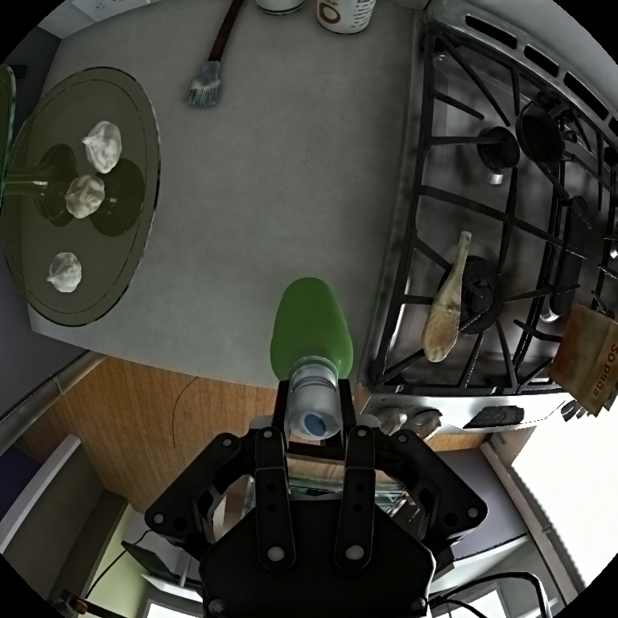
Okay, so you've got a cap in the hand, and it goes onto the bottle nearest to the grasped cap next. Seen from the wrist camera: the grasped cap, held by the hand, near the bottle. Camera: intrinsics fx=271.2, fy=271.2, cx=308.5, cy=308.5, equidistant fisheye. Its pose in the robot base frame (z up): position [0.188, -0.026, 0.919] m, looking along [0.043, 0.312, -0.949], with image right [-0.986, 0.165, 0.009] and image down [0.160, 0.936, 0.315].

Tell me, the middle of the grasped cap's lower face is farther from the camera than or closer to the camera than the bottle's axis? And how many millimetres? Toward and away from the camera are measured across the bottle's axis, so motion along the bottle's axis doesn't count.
Closer, 0.7 mm
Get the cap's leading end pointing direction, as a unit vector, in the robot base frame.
[-0.04, -0.14, -0.99]
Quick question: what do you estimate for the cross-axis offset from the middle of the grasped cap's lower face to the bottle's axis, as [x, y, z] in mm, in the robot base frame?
[0.4, 0.7, 0.0]
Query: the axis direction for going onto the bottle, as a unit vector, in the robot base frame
[0.00, 0.00, -1.00]
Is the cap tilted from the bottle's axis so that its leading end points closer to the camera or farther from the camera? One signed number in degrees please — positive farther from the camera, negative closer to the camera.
-8
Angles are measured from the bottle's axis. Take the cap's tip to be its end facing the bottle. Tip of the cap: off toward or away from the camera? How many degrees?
Toward, 8°
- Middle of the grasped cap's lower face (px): (315, 403)
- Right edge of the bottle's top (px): (336, 399)
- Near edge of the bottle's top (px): (313, 382)
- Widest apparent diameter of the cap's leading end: 51 px
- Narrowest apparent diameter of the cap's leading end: 34 px
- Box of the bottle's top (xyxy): [292, 383, 335, 416]
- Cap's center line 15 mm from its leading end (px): (315, 422)
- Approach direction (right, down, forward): [-0.01, -0.32, 0.95]
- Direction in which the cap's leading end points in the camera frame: [0.01, -0.45, 0.89]
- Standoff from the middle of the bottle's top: 3.8 mm
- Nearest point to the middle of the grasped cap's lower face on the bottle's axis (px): (314, 404)
